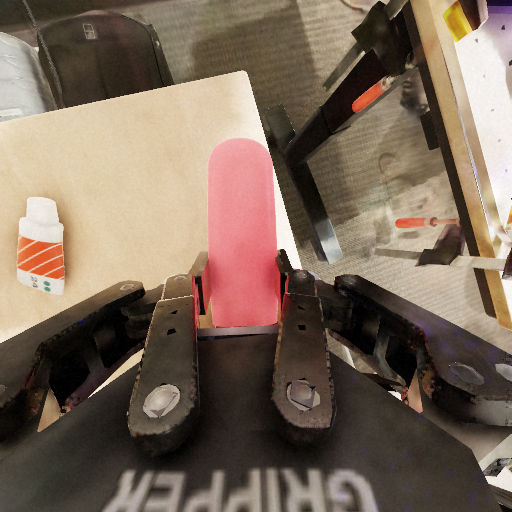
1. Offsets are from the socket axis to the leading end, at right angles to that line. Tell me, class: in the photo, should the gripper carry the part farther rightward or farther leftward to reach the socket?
It should carry it farther rightward.
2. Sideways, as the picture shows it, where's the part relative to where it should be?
Too far left
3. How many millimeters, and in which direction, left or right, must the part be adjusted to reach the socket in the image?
2 mm, right
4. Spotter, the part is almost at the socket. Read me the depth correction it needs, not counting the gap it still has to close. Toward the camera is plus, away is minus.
-2 mm
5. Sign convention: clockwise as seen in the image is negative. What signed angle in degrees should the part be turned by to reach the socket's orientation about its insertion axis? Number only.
8
